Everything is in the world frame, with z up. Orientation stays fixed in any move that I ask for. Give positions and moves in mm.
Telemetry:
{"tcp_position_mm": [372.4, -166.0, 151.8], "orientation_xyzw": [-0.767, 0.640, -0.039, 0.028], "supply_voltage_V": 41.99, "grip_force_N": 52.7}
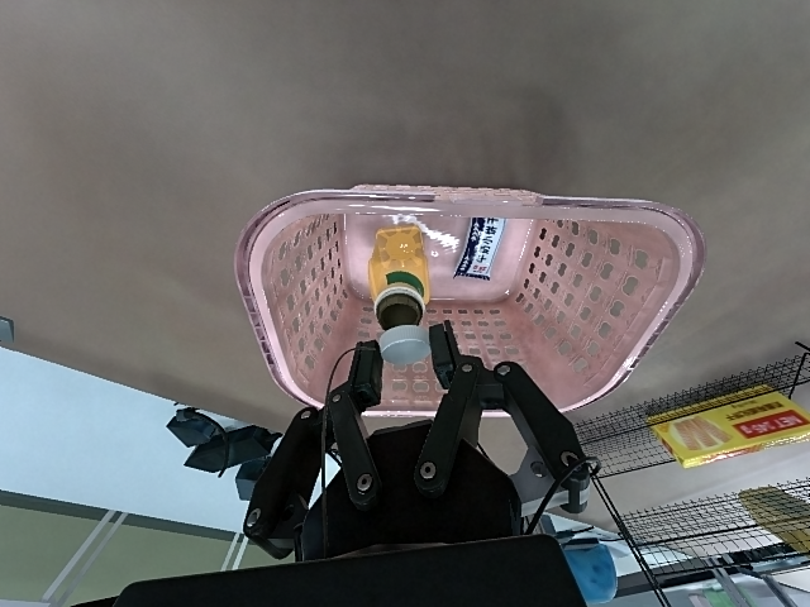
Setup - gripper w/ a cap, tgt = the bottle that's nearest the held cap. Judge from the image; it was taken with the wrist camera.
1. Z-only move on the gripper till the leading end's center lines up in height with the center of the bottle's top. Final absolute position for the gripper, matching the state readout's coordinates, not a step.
[372.4, -166.0, 142.4]
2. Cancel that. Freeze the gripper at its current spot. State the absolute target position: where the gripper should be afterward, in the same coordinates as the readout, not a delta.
[372.4, -166.0, 151.8]
